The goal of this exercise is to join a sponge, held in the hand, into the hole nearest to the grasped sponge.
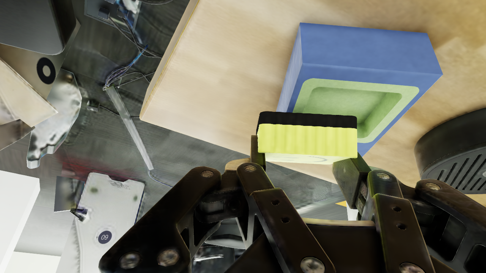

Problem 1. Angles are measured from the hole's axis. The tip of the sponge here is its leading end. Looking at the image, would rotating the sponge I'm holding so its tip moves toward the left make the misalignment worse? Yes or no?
No

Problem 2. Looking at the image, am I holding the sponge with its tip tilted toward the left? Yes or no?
No

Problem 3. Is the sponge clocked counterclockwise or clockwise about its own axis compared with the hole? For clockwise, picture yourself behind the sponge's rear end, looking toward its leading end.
counterclockwise

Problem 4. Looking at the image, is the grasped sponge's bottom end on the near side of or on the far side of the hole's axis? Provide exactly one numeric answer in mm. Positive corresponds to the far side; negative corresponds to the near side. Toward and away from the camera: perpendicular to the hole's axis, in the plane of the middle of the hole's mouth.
-14.0

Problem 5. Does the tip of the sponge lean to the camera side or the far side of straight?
It leans to the camera side, by 19°.

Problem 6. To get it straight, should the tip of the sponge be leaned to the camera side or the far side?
Lean it 19° to the far side.

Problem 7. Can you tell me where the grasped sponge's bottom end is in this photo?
(300, 123)

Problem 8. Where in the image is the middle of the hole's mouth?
(342, 115)

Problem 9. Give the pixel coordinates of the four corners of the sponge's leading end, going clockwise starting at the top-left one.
(259, 110), (359, 115), (329, 133), (255, 129)

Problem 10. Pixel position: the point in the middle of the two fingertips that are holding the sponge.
(297, 151)

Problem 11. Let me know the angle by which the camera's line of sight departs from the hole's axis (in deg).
57 deg

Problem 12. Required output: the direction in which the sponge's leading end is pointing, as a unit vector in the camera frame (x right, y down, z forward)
[0.06, -0.98, 0.17]

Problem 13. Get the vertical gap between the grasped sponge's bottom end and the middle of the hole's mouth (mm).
11.6 mm

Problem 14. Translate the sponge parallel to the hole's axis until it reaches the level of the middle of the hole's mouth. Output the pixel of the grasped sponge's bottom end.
(299, 107)

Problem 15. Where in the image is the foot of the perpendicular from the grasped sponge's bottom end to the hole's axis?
(345, 131)

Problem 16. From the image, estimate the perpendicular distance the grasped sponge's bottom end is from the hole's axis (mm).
29.3 mm
